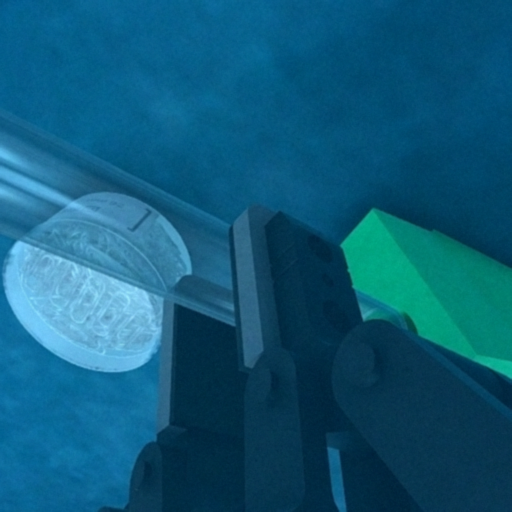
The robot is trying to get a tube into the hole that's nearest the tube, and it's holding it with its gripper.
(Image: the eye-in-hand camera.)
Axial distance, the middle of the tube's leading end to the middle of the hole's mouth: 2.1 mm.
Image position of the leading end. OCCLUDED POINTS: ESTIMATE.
x=378, y=342

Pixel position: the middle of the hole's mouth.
x=385, y=345

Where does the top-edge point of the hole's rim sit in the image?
x=390, y=306

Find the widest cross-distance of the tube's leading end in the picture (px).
76 px

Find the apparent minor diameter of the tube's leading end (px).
55 px

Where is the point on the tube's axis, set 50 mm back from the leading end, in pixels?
x=223, y=272

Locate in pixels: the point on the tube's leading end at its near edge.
x=407, y=347

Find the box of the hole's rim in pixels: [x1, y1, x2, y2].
[354, 306, 419, 385]

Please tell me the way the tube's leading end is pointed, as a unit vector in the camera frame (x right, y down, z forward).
[0.79, 0.39, 0.48]

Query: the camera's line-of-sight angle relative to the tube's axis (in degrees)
46°

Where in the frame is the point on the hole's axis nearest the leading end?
x=380, y=344

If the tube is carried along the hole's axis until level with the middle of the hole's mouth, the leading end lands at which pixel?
x=383, y=343

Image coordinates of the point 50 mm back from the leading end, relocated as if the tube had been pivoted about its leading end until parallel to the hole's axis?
x=225, y=314

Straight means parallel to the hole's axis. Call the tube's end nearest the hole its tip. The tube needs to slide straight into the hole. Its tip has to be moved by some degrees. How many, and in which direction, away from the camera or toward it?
6 degrees, away from the camera.

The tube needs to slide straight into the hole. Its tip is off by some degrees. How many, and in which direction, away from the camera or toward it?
6 degrees, toward the camera.

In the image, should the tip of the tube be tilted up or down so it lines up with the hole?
up
